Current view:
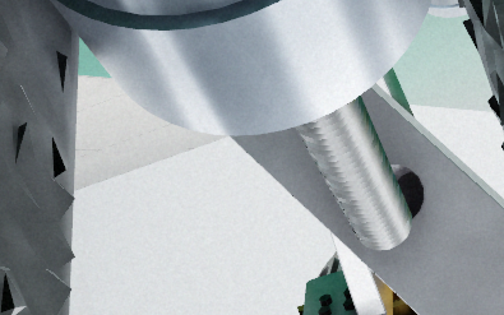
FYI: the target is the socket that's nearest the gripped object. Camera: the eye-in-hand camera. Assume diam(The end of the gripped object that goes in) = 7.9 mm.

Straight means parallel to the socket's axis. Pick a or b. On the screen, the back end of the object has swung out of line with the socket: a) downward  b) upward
b
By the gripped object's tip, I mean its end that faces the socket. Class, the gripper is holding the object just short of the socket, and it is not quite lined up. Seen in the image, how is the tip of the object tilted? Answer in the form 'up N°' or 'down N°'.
down 22°
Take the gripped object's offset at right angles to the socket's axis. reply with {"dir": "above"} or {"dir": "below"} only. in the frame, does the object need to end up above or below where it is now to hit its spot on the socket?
{"dir": "above"}
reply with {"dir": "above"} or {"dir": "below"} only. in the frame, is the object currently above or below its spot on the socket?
{"dir": "below"}
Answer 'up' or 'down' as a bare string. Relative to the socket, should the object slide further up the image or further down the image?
up
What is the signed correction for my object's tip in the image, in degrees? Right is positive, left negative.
-2°
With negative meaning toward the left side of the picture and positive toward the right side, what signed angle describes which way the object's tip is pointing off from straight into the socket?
+2°
